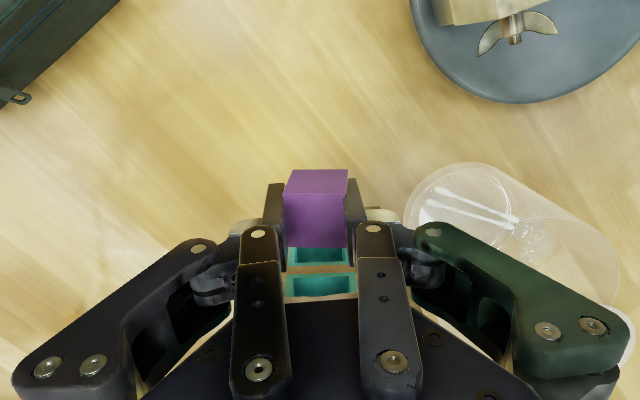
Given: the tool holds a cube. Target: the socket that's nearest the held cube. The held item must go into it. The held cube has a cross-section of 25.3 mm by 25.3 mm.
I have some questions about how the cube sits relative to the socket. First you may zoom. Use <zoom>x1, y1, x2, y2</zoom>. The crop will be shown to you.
<zoom>220, 160, 420, 360</zoom>
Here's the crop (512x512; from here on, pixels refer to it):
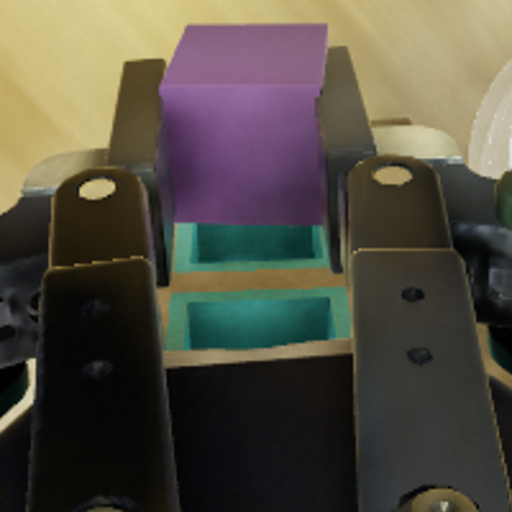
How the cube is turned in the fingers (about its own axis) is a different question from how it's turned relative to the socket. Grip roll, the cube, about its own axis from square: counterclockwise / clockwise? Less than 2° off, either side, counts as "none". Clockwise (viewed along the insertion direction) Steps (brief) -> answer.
Across its leading end, its midline runs from x=185, y=184 to x=327, y=186
Square in the fingers, that would run from x=183, y=189 to x=327, y=180
So it's rolled about 9° clockwise
Answer: Clockwise
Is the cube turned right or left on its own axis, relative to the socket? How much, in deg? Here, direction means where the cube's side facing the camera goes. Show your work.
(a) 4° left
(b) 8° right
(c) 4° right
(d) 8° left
Across its leading end, its midline runs from x=185, y=184 to x=327, y=186
Matched to the socket, that would run from x=184, y=189 to x=327, y=181
So it's rolled about 8° left
Answer: d
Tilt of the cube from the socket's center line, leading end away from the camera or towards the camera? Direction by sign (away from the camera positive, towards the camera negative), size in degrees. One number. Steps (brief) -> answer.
Leading end at x=255, y=185
20 mm back along its center line: x=250, y=83
If it were straight, that would be at x=252, y=79
The difference has a component of 3.1 px towards the camera
At about 2.22 px/mm, that's 3.1 / 2.22 = 1.4 mm
Its rear end leans asin(1.4 / 20) = 4° that way, so its leading end points away from the camera
Answer: 4
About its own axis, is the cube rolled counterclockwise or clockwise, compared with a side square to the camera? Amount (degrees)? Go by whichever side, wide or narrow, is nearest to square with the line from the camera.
8° clockwise
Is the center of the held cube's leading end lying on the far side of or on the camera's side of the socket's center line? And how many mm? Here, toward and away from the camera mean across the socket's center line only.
4.5 mm to the far side
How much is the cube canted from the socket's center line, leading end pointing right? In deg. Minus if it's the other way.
1
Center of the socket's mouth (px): x=260, y=343
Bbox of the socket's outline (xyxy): [179, 297, 344, 397]
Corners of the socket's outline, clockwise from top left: x=186, y=302, x=329, y=297, x=344, y=391, x=179, y=397
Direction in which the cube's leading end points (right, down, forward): [0.05, 0.89, 0.45]
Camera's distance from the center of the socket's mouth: 18.7 cm
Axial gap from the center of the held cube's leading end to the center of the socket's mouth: 30.4 mm
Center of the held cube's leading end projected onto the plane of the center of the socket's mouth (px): x=260, y=328
